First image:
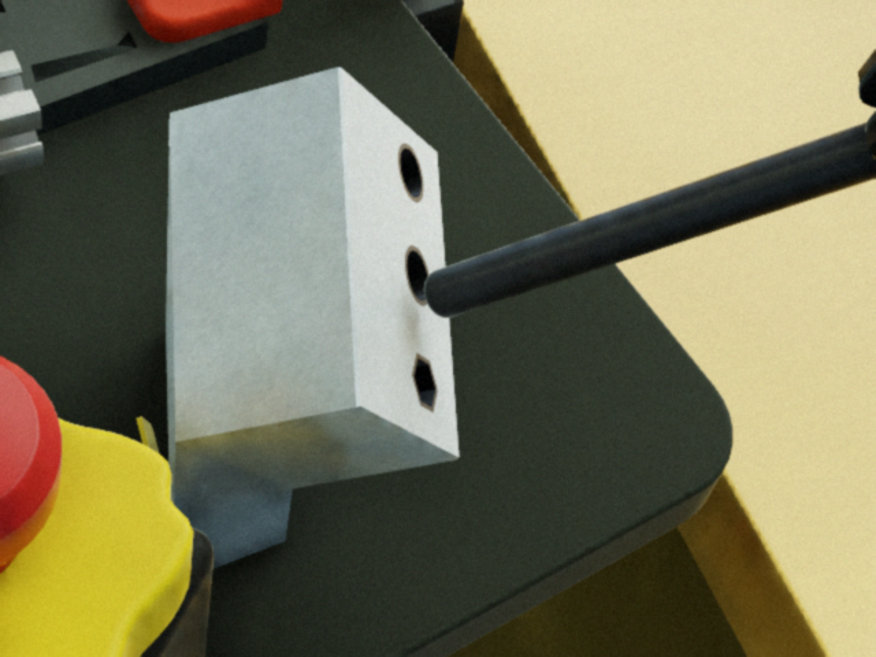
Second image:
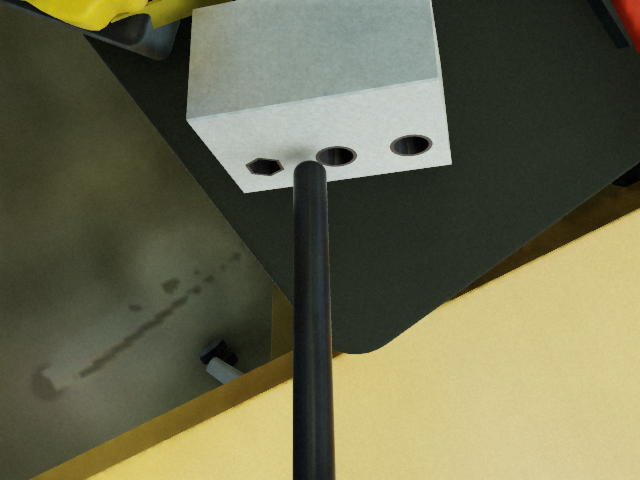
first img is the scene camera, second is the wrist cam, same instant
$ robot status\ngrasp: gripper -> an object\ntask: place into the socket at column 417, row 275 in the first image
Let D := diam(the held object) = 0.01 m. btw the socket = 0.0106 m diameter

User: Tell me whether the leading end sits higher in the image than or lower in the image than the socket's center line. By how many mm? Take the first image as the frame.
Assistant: Lower, 5.0 mm
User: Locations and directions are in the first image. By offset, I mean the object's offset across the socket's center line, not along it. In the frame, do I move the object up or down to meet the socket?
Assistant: up
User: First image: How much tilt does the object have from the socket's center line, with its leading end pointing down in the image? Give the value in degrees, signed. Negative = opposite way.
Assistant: 6
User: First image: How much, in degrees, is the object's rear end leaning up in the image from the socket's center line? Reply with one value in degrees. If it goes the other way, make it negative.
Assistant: 6
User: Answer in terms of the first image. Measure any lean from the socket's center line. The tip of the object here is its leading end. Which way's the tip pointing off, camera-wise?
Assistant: Away from the camera.
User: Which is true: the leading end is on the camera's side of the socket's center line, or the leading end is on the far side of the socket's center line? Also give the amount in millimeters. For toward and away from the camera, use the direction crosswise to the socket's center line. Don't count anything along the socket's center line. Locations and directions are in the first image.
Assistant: Camera's side, 7.1 mm
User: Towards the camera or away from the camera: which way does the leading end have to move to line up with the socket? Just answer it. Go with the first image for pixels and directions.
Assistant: Away
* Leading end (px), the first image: (432, 297)
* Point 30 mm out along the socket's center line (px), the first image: (553, 245)
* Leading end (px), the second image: (309, 166)
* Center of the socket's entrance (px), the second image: (336, 156)
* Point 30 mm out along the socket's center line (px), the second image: (339, 246)
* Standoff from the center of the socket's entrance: 4.9 mm
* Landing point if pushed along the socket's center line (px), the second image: (309, 152)
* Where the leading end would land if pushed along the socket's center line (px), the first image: (410, 302)
